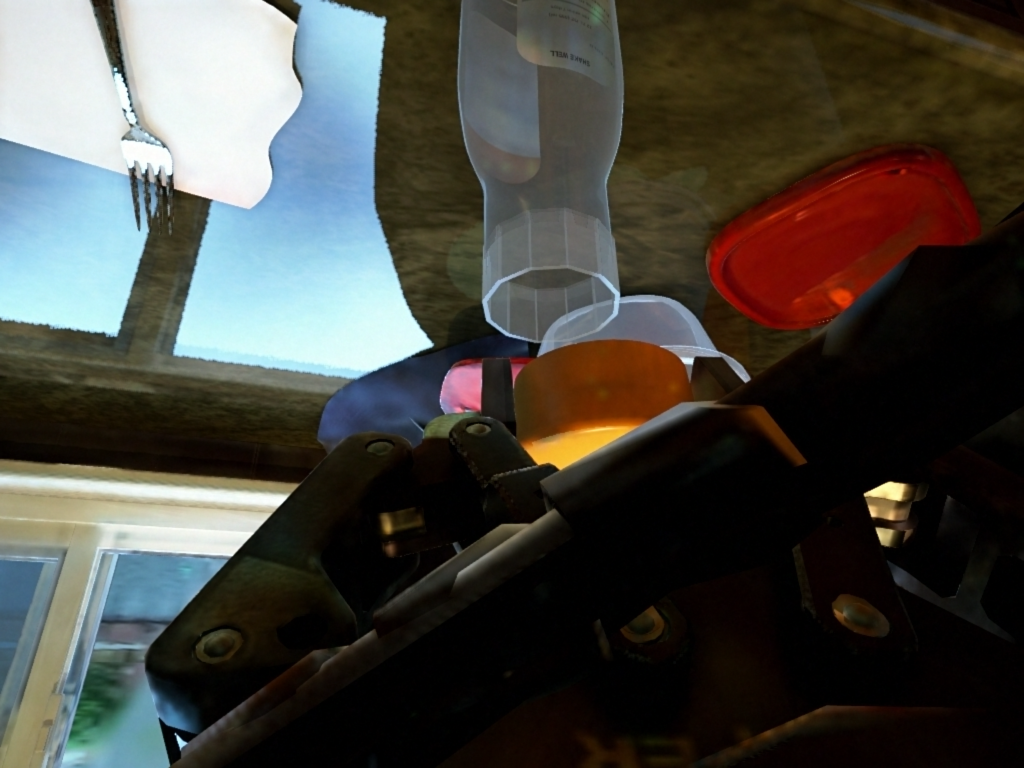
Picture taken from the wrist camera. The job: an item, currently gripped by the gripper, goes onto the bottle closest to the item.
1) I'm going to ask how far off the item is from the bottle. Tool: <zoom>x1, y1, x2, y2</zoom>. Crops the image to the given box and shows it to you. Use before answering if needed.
<zoom>450, 150, 790, 490</zoom>
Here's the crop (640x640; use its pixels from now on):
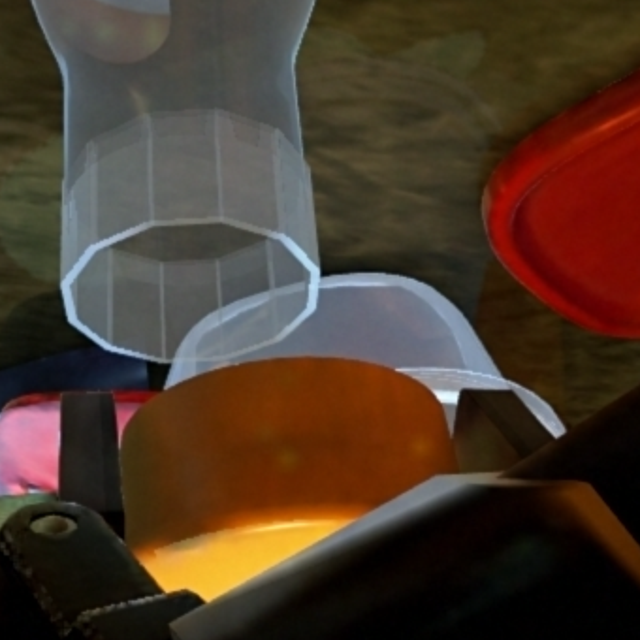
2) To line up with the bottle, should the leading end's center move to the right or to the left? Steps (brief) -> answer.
Leading end at (280, 438), bottle at (191, 295)
Gap along the axis ≈ 29.6 mm
Pushed straight on, it lands at (267, 264)
Its miss has a component of 77.8 px to the right
Scale that way ≈ 6.51 px/mm
Offset = 77.8 / 6.51 = 12.0 mm
Answer: Left
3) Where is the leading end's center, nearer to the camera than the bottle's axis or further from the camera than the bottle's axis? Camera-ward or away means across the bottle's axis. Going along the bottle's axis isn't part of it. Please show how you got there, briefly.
Leading end at (280, 438), bottle at (191, 295)
Gap along the axis ≈ 29.6 mm
Pushed straight on, it lands at (267, 264)
Its miss has a component of 25.6 px nearer to the camera
Scale that way ≈ 3.71 px/mm
Offset = 25.6 / 3.71 = 6.9 mm
Answer: Nearer
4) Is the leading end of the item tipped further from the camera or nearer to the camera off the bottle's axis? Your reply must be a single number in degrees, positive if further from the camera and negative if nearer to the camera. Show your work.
Leading end at (280, 438)
10 mm back along its center line: (287, 503)
If it were straight, that would be at (286, 503)
The difference has a component of 0.2 px further from the camera
At about 2.99 px/mm, that's 0.2 / 2.99 = 0.1 mm
Its rear end leans asin(0.1 / 10) = 1° that way, so its leading end points nearer to the camera
Answer: -1
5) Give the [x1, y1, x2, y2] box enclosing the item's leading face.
[121, 355, 444, 504]
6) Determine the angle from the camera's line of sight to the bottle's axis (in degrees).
56
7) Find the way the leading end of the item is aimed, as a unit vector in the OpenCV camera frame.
[-0.03, -0.89, 0.45]
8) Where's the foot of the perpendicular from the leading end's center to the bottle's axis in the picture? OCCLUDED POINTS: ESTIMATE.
(198, 464)
